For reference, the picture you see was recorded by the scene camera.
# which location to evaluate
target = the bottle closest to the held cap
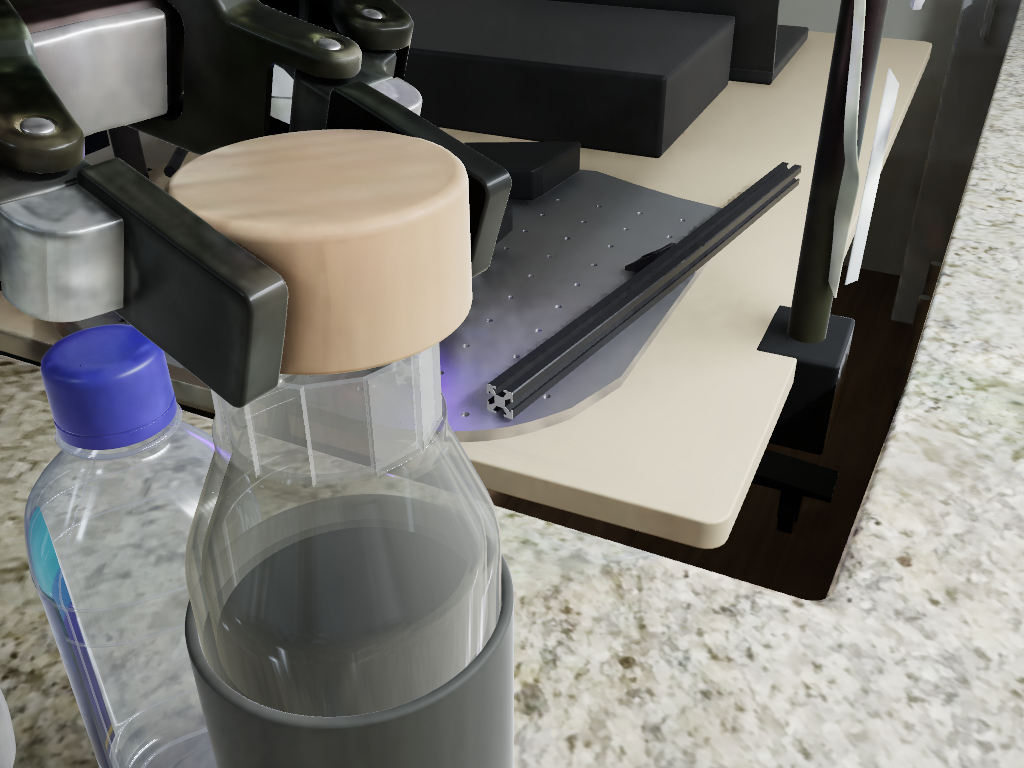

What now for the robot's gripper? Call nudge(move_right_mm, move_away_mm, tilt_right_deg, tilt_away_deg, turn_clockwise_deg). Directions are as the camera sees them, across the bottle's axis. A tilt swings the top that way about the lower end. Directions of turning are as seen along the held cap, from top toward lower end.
nudge(-2.3, 5.5, 0, -1, 0)
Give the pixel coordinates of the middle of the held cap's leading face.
(332, 305)
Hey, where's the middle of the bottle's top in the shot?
(321, 326)
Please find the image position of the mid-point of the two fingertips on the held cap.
(400, 291)
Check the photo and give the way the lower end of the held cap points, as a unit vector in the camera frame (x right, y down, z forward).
[0.01, 0.85, 0.52]
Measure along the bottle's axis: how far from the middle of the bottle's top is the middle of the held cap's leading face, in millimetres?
6.8 mm
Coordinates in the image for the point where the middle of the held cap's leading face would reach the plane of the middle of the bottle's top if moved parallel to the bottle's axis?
(336, 340)
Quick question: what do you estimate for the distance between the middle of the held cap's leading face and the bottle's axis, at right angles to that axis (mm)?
6.0
